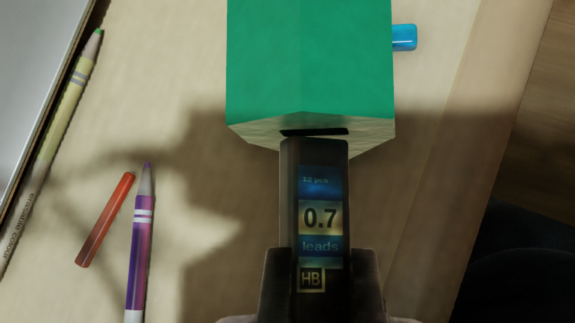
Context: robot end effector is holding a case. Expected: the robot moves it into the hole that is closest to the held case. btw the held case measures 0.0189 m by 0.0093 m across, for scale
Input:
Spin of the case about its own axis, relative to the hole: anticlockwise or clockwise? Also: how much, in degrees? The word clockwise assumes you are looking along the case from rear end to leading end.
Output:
Clockwise, 31°

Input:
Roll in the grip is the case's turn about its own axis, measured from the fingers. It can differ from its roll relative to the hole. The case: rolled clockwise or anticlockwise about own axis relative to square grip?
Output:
Clockwise

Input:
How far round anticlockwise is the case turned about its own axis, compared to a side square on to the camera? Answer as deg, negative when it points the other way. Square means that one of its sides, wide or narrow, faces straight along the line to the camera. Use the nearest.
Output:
-23
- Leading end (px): (313, 139)
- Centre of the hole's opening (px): (314, 132)
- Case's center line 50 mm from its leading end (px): (315, 315)
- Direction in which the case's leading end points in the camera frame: [0.00, -0.98, 0.18]
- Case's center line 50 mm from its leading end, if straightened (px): (315, 315)
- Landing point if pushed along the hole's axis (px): (313, 132)
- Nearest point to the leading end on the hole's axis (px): (314, 139)
